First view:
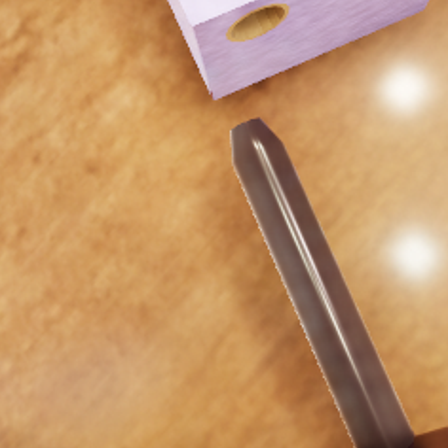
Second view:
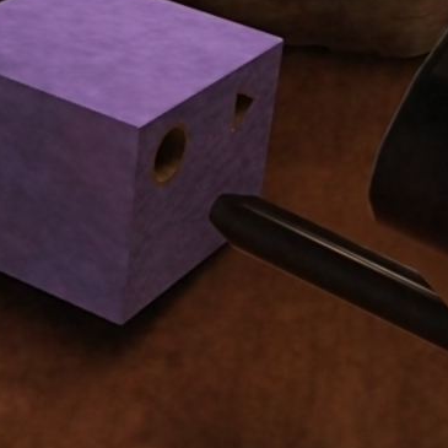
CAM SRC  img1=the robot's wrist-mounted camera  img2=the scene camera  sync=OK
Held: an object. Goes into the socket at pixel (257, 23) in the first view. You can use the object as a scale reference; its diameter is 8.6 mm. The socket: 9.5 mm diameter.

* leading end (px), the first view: [245, 124]
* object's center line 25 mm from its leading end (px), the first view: [310, 273]
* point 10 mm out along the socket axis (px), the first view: [283, 76]
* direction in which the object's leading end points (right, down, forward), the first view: [-0.40, -0.90, 0.16]
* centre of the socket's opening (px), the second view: [169, 154]
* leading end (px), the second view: [217, 208]
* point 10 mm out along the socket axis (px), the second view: [221, 174]
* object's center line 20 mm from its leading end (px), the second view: [328, 261]
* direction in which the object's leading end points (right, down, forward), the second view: [-0.84, -0.42, 0.34]
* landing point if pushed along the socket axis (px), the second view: [140, 177]
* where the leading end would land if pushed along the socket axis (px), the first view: [208, 46]

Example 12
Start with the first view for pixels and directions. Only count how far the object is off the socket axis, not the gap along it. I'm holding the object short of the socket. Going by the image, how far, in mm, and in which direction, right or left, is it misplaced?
8.8 mm, left

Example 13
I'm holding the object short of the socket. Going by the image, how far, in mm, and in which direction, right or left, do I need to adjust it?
8.8 mm, right

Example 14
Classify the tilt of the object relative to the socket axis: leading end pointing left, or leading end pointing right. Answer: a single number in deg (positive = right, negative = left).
1

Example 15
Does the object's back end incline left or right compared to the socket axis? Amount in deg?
1° left

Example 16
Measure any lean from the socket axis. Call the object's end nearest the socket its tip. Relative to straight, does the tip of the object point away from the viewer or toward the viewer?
toward

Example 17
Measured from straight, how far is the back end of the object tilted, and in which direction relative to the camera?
4°, away from the camera

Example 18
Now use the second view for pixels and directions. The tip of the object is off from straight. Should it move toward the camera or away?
away
